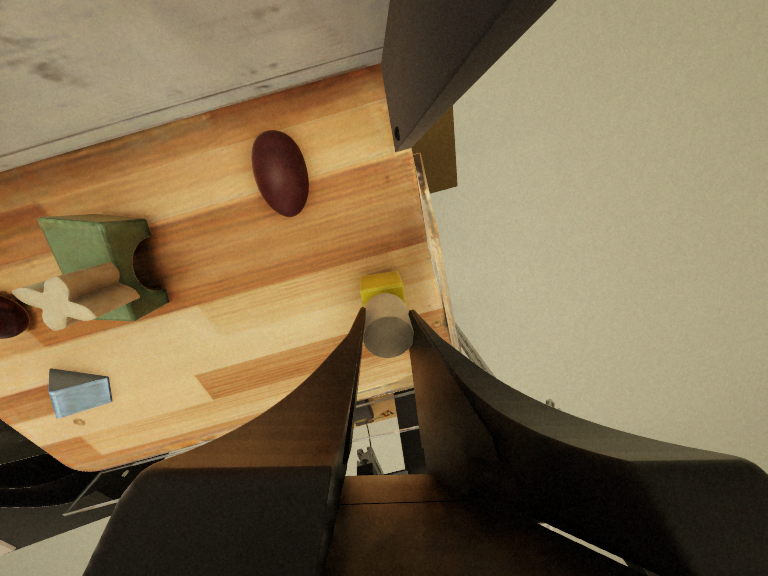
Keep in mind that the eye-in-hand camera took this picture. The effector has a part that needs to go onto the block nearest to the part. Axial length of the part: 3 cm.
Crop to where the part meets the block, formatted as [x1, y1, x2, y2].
[330, 250, 430, 350]
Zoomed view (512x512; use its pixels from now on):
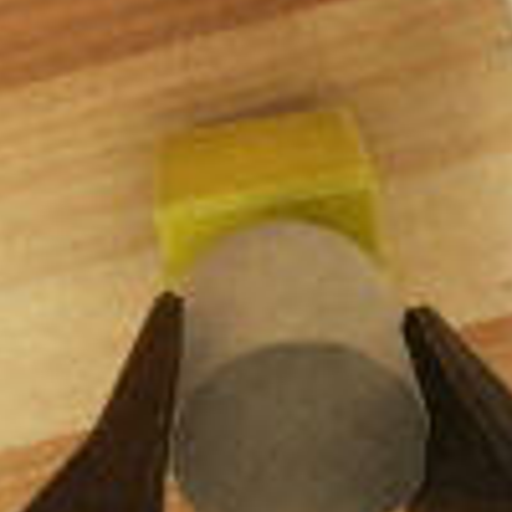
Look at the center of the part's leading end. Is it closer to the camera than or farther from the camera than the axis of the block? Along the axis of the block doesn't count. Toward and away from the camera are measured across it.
Farther
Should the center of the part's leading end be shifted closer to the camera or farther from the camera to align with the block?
Closer
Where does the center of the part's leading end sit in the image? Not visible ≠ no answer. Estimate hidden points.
(281, 317)
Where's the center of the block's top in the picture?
(279, 288)
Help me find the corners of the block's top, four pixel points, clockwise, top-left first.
(151, 212), (374, 172), (398, 358), (191, 395)
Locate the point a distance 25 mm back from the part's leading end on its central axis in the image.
(296, 426)
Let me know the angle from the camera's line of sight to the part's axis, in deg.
29.4°
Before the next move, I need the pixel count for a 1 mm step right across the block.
7.5
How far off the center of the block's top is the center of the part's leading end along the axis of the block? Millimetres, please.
2 mm
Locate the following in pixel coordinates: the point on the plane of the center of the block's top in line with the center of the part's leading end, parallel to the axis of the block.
(280, 309)
